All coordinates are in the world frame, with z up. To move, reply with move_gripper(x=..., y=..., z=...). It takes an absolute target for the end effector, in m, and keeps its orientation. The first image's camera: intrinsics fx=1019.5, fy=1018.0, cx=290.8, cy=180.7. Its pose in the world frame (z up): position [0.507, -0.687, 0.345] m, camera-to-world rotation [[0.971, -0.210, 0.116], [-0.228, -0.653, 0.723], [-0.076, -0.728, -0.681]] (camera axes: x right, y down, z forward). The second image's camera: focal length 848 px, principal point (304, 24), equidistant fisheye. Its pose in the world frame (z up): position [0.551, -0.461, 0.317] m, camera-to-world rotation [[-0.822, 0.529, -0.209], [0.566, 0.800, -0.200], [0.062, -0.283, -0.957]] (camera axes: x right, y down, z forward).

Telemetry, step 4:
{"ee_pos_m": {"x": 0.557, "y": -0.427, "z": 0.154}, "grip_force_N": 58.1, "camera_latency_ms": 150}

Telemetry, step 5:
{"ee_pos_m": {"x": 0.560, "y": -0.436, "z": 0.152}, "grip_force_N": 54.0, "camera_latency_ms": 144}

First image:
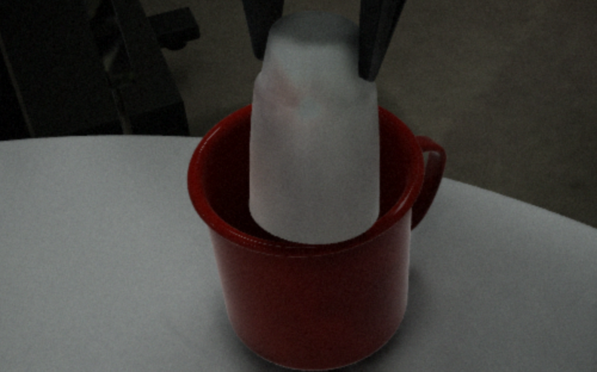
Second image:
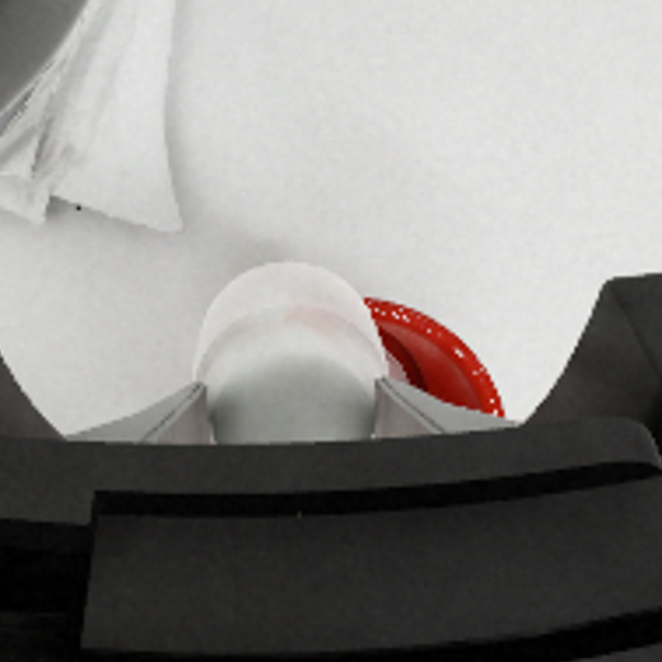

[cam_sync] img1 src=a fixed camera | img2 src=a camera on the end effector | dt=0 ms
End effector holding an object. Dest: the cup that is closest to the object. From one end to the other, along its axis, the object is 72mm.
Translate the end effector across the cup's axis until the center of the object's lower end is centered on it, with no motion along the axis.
move_gripper(x=0.565, y=-0.398, z=0.152)
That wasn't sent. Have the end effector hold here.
move_gripper(x=0.560, y=-0.436, z=0.152)
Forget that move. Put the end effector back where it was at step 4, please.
move_gripper(x=0.557, y=-0.427, z=0.154)
